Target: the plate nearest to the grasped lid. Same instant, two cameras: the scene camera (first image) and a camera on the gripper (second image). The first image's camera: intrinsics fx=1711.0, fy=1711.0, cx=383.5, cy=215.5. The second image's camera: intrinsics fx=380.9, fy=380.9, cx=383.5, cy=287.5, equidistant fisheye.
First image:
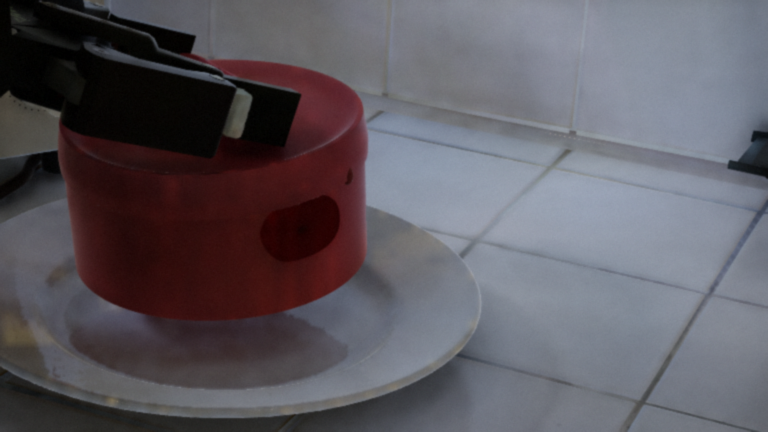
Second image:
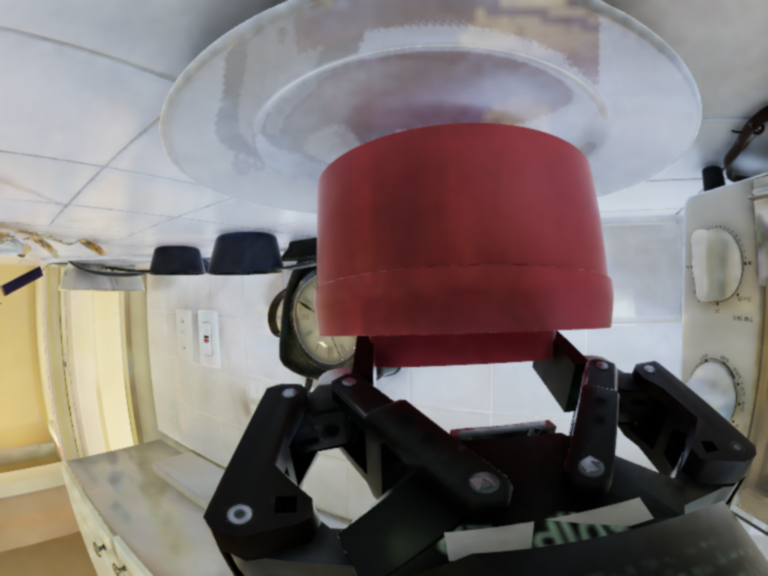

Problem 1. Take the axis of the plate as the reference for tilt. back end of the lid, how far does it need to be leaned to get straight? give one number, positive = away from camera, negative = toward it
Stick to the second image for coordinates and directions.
+5°
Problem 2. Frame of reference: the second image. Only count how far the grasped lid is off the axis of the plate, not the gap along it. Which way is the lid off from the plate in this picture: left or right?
right
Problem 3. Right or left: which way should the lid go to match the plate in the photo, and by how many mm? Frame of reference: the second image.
Left, 8.9 mm
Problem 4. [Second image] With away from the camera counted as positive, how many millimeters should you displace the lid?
-10.2 mm
